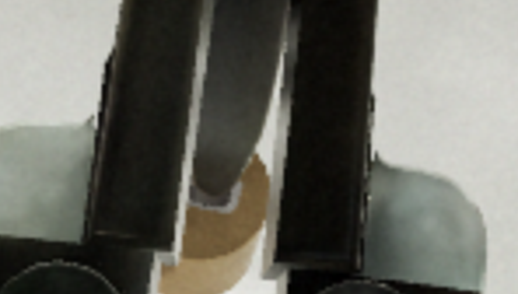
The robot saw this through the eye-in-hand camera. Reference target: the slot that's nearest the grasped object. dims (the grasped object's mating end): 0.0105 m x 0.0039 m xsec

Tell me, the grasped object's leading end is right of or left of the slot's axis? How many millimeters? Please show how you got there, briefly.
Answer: Leading end at (214, 189), slot at (198, 188)
Gap along the axis ≈ 1.6 mm
Pushed straight in, it lands at (213, 192)
Its miss has a component of 15.3 px right
Scale that way ≈ 5.38 px/mm
Offset = 15.3 / 5.38 = 2.8 mm
Final answer: right, 2.8 mm
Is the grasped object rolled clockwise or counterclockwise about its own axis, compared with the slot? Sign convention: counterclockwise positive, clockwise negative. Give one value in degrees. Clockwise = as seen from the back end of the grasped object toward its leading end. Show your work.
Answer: Across its leading end, its midline runs from (203, 189) to (225, 188)
Matched to the slot, that would run from (203, 186) to (224, 191)
So it's rolled about 18° counterclockwise
Final answer: +18
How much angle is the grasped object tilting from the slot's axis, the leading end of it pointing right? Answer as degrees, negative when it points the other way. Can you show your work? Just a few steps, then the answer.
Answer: Leading end at (214, 189)
50 mm back along its center line: (234, 50)
If it were straight, that would be at (241, 48)
The difference has a component of 6.3 px left
At about 7.22 px/mm, that's 6.3 / 7.22 = 0.9 mm
Its back end leans asin(0.9 / 50) = 1° that way, so its leading end points right
Final answer: +1
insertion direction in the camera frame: [-0.10, 0.56, 0.83]
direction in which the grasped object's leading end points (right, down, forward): [-0.08, 0.55, 0.83]
